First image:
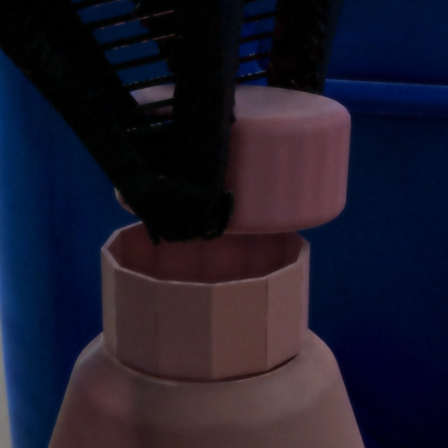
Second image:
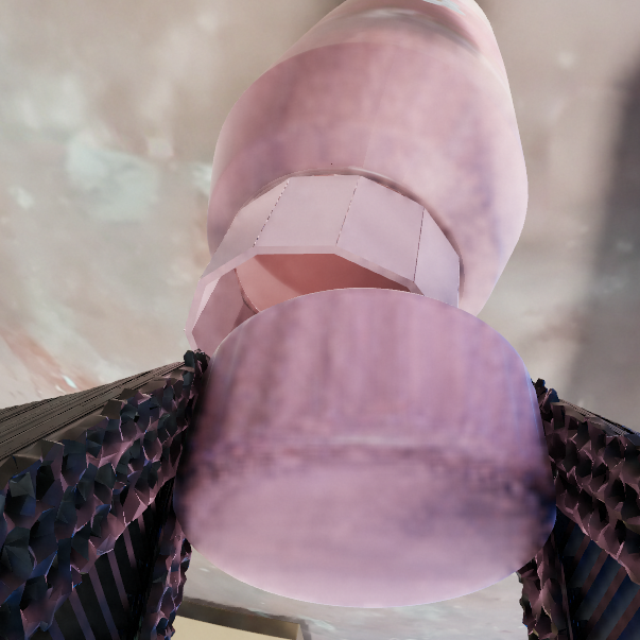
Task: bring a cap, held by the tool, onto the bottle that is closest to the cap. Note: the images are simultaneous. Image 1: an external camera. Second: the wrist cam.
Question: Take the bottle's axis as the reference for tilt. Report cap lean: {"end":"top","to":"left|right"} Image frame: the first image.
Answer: {"end":"top","to":"right"}

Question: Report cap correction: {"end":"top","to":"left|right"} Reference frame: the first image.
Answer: {"end":"top","to":"left"}

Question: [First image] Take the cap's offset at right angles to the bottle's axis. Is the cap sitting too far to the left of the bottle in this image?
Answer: No

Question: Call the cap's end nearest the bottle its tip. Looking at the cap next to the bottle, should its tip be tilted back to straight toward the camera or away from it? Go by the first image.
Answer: Its tip should be tilted back away from the camera.

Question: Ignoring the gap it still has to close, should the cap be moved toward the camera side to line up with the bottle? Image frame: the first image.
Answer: Yes

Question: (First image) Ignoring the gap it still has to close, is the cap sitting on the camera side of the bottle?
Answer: No
